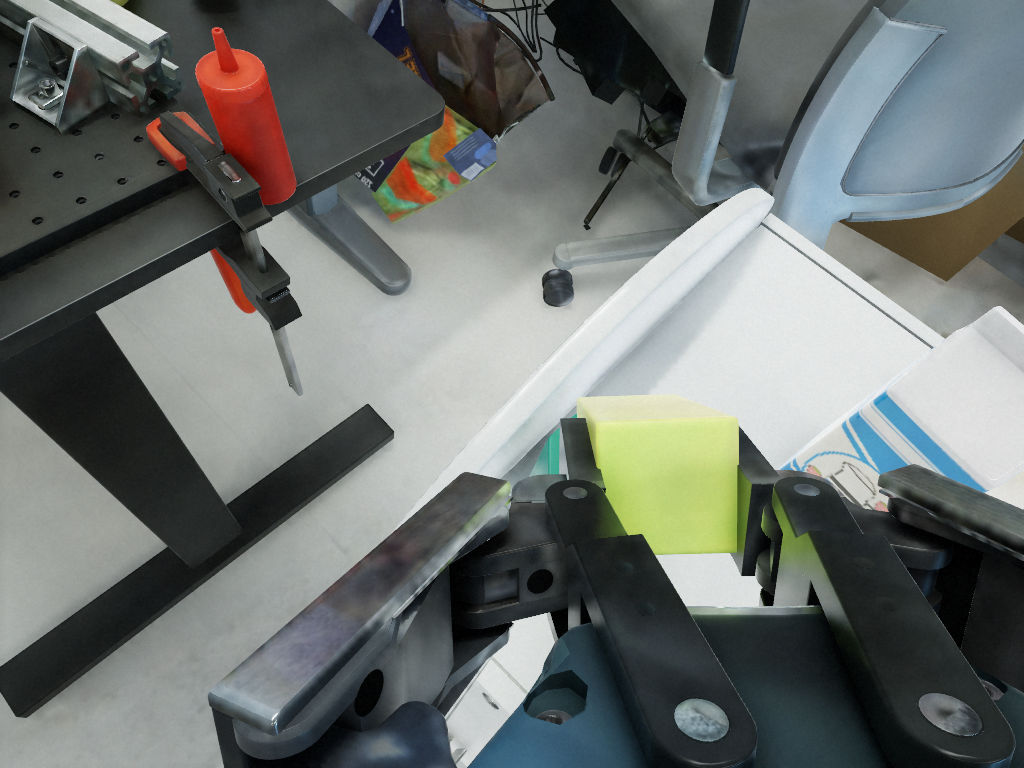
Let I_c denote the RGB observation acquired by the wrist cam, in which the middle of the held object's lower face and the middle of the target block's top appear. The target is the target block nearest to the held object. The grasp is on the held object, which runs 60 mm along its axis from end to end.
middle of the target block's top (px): (607, 463)
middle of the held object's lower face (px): (627, 443)
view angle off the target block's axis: 28°
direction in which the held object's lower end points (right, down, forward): [0.03, -0.07, 1.00]
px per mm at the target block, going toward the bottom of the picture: 2.9

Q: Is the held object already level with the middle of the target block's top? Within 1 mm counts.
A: no
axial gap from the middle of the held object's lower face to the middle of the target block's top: 15.9 mm
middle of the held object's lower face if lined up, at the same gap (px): (621, 443)
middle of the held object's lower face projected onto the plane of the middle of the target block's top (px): (612, 463)

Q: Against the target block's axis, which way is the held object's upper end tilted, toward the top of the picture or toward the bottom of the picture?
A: down

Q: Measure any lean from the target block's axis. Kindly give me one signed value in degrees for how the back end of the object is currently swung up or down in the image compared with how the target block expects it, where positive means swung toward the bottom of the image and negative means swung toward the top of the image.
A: +32°

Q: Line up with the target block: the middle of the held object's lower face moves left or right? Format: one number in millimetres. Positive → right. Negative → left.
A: -1.7

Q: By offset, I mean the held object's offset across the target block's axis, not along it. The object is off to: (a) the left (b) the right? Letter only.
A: b

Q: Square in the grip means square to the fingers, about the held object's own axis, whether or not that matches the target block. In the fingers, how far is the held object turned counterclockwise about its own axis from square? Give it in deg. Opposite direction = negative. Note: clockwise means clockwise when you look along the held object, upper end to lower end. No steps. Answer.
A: 1

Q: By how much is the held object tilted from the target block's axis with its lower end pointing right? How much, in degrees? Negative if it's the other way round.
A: 9
